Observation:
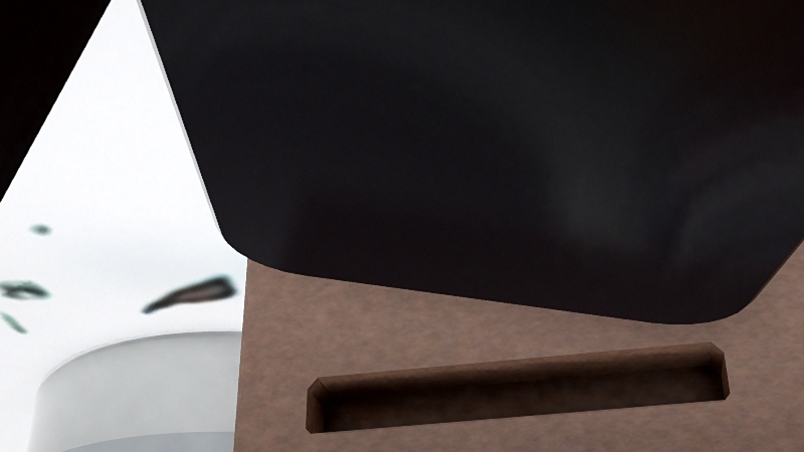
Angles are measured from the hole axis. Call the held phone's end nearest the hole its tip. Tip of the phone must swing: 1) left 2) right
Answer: 2

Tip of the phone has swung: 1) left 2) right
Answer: 1

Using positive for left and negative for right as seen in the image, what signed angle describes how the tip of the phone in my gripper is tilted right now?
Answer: 12°

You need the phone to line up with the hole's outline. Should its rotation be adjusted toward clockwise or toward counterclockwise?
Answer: It should be adjusted toward counterclockwise.

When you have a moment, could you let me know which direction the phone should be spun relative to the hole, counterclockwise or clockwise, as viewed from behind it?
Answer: Counterclockwise

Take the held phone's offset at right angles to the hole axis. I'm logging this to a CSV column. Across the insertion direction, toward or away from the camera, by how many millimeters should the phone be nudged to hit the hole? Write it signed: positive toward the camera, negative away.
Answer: 4

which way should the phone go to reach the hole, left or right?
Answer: left

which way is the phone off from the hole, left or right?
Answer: right

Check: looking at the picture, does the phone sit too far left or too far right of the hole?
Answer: Too far right

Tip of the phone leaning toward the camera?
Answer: No
